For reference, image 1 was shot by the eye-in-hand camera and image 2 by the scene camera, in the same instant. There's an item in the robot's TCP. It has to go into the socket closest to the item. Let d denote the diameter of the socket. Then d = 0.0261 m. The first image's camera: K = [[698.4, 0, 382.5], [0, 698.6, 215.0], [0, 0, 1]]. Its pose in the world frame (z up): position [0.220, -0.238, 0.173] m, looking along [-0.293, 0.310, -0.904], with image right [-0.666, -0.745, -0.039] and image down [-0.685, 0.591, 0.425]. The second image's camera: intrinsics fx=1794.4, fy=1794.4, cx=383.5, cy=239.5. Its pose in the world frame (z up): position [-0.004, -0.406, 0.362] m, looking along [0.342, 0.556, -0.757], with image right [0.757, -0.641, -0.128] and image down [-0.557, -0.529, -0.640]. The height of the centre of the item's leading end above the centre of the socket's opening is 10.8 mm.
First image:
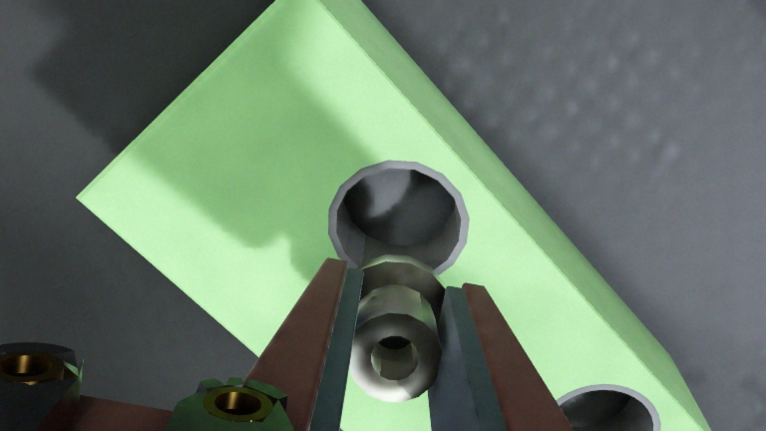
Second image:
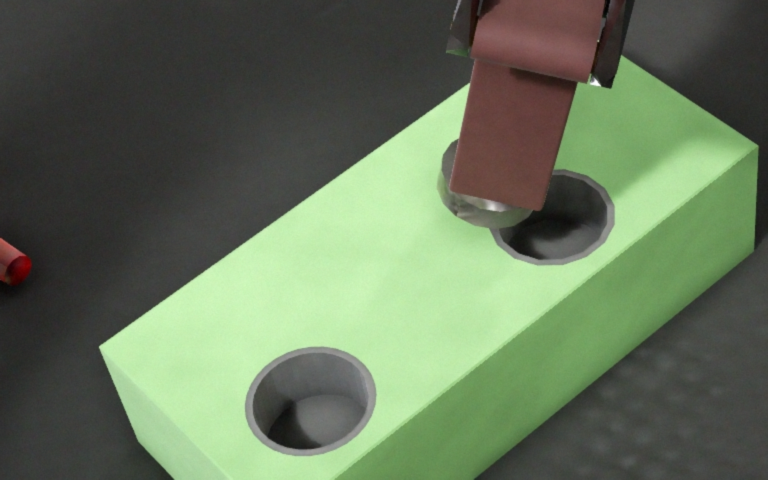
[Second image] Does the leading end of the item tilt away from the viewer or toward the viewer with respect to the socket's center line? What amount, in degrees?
2 deg away
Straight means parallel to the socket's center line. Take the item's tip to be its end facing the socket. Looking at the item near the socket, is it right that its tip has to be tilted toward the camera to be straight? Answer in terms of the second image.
Yes
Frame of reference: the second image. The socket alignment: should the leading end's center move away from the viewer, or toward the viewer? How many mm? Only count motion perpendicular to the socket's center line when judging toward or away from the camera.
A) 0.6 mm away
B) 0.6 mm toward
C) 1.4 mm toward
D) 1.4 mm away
C
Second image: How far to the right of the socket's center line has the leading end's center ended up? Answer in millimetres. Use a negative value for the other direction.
-14.2
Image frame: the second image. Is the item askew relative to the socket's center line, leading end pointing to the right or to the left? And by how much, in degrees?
16 deg left
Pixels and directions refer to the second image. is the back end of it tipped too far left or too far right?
right
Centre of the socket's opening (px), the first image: (398, 226)
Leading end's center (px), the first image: (393, 311)
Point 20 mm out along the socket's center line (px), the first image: (396, 273)
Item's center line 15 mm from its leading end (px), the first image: (393, 334)
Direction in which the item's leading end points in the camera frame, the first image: [0.02, -0.16, 0.99]
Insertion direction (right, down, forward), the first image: [0.04, -0.43, 0.90]
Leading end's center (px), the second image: (487, 188)
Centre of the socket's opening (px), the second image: (551, 216)
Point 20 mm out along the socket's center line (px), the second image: (546, 159)
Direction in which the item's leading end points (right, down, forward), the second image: [-0.15, 0.62, 0.77]
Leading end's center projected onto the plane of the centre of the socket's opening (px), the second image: (491, 218)
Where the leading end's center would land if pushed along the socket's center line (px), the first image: (395, 284)
